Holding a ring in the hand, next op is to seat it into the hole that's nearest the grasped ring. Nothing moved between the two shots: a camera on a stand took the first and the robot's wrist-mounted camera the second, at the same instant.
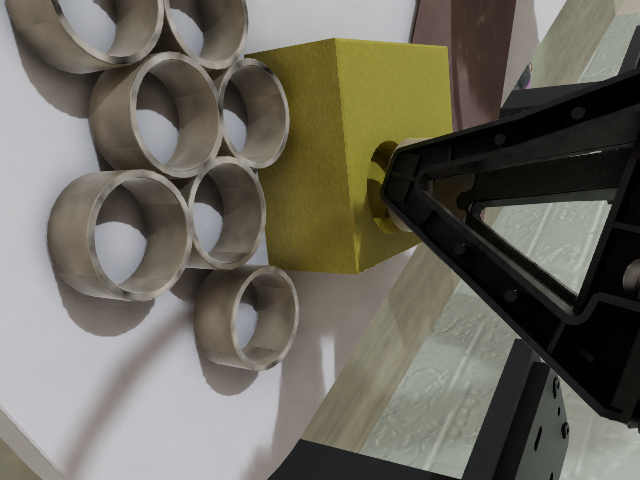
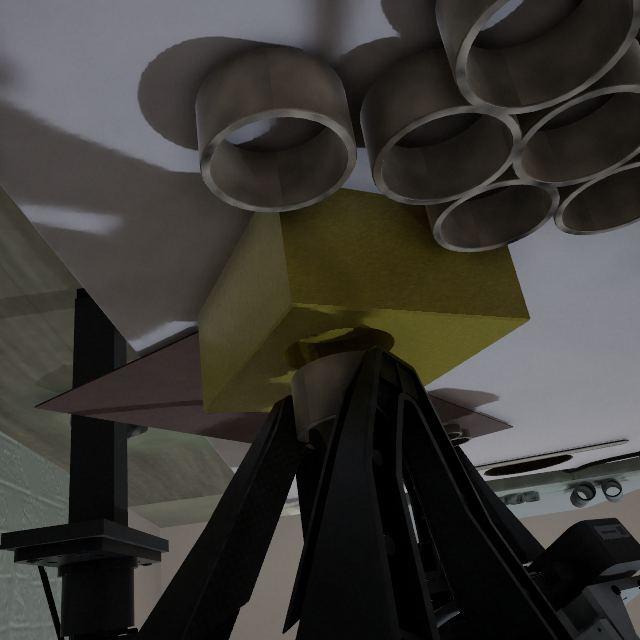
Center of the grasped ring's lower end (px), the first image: x=410, y=185
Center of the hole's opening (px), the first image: x=390, y=187
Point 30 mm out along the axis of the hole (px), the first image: x=494, y=184
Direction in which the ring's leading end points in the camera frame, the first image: [-0.78, -0.09, 0.62]
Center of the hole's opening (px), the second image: x=338, y=351
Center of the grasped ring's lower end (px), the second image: x=346, y=376
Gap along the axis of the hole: 7 mm
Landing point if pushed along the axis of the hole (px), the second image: x=342, y=350
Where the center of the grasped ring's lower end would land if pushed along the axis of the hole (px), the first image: x=389, y=185
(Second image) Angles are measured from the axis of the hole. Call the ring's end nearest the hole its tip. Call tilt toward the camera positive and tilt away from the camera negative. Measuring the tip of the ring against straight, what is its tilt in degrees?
-5°
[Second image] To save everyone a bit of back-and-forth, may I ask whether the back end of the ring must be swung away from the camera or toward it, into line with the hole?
Away
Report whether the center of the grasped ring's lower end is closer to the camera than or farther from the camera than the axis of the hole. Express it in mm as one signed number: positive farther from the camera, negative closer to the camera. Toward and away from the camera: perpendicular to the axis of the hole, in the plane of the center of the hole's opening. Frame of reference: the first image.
-1
